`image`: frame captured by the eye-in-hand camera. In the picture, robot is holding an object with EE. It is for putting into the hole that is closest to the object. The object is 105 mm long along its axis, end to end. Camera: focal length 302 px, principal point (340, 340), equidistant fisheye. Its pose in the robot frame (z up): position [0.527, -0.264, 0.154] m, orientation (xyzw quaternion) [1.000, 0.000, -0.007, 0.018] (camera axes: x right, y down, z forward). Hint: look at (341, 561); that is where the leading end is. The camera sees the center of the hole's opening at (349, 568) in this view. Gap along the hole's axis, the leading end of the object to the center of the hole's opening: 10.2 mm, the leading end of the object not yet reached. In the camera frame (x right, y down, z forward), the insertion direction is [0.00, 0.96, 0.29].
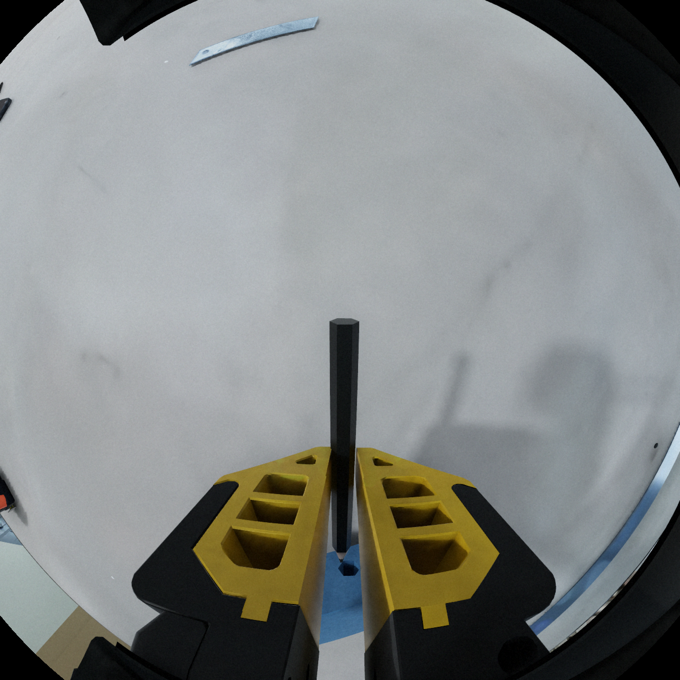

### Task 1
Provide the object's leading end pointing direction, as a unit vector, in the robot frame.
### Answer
[-0.01, -0.97, -0.26]

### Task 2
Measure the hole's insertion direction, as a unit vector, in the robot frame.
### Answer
[0.00, -0.97, -0.26]

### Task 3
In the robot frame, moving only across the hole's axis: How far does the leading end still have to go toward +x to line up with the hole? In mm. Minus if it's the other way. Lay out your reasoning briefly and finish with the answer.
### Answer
Move to the right ≈ 3.6 mm, along [1.00, 0.00, 0.01]
Move away from the viewer ≈ 2.3 mm, along [0.01, 0.26, -0.97]
x: 3.6 × 1.0 + 2.3 × 0.01 = 3.6 mm
Answer: +3.6

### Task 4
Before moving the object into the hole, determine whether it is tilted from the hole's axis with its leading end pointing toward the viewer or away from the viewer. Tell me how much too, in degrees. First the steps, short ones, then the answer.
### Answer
Leading end at (341, 561)
50 mm back along its center line: (342, 486)
If it were straight, that would be at (340, 485)
The difference has a component of 0.4 px toward the viewer
At about 2.07 px/mm, that's 0.4 / 2.07 = 0.2 mm
Its back end leans asin(0.2 / 50) = 0° that way
Answer: 0°

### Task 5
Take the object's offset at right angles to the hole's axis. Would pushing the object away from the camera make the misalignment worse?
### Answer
No

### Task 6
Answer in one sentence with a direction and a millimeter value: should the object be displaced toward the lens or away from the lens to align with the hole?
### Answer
It should be displaced 2.3 mm away from the lens.

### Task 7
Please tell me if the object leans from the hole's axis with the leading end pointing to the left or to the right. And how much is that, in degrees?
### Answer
Left, 1°

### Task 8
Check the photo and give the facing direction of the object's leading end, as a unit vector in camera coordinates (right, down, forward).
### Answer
[-0.01, 0.95, 0.30]
